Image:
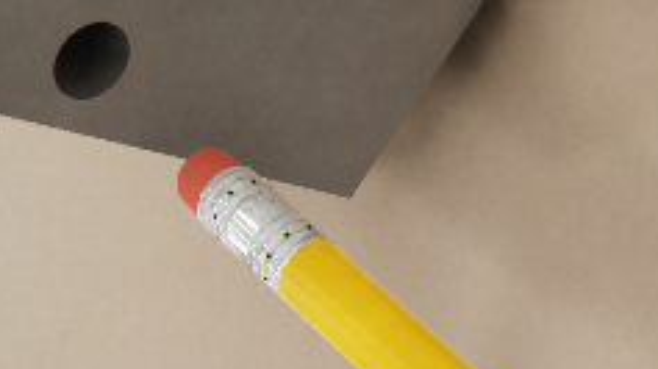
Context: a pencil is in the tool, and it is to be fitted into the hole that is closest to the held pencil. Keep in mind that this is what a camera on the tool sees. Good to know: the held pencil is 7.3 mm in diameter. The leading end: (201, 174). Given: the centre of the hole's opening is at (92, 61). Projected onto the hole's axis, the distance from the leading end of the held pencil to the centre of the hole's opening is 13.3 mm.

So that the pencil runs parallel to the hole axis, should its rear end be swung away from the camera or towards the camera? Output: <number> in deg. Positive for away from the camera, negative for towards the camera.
7
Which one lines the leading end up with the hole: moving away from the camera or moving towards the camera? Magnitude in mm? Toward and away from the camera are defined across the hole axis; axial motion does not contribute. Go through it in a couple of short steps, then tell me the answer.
Leading end at (201, 174), hole at (92, 61)
Gap along the axis ≈ 13.3 mm
Pushed straight in, it lands at (116, 91)
Its miss has a component of 38.1 px away from the camera
Scale that way ≈ 7.36 px/mm
Offset = 38.1 / 7.36 = 5.2 mm
Answer: Towards, 5.2 mm
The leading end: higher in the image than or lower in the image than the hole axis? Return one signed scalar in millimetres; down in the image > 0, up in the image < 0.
0.5
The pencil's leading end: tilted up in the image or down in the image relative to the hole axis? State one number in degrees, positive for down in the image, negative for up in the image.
1
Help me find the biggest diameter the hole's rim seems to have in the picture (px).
87 px
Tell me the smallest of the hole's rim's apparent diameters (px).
65 px
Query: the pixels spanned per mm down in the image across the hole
10.3
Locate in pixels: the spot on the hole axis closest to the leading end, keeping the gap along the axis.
(180, 147)
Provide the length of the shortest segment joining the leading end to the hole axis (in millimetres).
5.2 mm
